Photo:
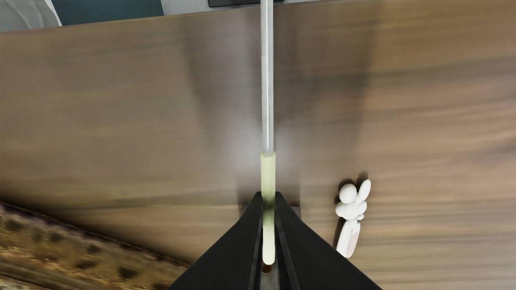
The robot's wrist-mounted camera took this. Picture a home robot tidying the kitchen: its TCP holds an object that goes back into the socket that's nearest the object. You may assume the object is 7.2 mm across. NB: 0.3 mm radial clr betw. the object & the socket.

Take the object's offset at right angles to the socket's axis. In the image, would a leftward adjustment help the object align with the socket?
Yes
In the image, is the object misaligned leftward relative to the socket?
No
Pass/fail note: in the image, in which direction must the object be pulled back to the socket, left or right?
Left
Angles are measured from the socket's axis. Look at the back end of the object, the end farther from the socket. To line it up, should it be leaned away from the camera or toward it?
Away
